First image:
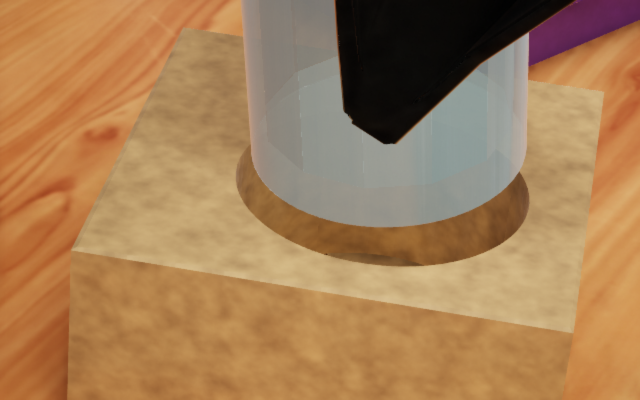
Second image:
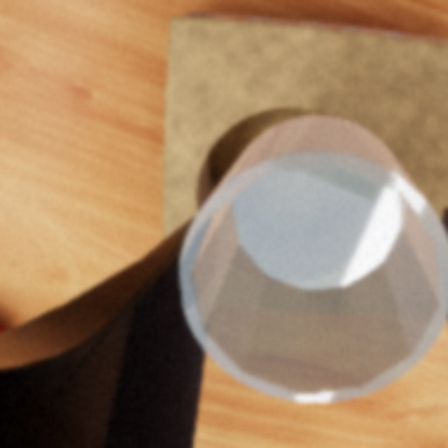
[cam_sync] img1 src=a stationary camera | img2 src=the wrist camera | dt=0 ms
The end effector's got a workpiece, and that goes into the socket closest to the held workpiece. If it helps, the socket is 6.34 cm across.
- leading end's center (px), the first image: (388, 144)
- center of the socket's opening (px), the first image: (382, 184)
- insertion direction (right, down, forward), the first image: [-0.08, 0.85, 0.53]
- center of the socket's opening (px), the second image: (290, 200)
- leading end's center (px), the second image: (317, 206)
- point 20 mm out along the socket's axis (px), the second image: (293, 224)
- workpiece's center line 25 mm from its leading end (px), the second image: (317, 230)
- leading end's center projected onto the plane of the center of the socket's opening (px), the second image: (315, 200)
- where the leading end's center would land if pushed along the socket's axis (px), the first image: (386, 164)
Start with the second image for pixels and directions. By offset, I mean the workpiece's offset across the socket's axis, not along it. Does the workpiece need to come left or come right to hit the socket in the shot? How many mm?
Left, 8.3 mm
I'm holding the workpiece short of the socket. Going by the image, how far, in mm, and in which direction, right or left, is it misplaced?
8.3 mm, right
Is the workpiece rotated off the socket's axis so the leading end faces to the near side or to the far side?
far side
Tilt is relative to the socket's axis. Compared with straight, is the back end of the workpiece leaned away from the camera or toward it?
Toward the camera
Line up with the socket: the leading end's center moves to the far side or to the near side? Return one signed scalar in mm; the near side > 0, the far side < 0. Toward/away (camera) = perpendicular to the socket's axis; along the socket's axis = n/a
+1.7
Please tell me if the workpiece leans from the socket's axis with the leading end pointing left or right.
right
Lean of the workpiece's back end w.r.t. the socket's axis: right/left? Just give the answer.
left
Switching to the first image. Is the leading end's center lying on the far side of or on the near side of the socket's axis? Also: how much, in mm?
8.5 mm to the far side
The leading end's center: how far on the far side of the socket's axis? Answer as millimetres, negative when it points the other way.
+8.5
